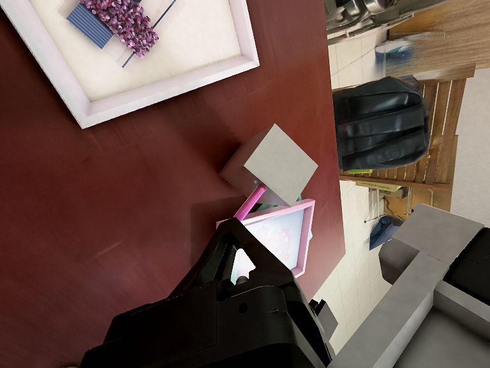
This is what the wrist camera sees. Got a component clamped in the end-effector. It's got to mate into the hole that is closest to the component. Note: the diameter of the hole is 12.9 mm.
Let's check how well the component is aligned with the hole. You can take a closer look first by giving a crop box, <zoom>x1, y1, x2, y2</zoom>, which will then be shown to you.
<zoom>200, 150, 300, 250</zoom>
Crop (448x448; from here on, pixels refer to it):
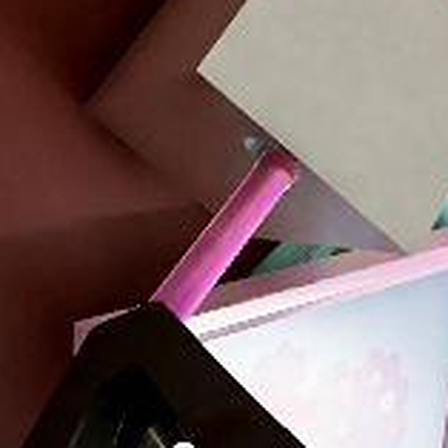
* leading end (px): (283, 160)
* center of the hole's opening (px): (271, 157)
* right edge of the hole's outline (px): (298, 177)
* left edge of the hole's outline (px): (244, 139)
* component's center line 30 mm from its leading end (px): (195, 275)
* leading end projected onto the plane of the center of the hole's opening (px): (287, 155)
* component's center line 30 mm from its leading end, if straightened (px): (193, 291)
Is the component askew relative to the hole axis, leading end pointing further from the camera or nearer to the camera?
further
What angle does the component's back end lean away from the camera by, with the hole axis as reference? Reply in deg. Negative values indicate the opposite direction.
-17
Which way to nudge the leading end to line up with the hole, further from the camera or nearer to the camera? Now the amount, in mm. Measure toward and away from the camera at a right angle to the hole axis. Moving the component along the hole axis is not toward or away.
further, 7.5 mm
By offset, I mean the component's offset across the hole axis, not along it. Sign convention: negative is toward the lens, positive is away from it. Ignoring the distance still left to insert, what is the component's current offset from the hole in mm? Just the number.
-7.5
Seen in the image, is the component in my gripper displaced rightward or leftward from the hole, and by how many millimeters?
Rightward, 2.2 mm
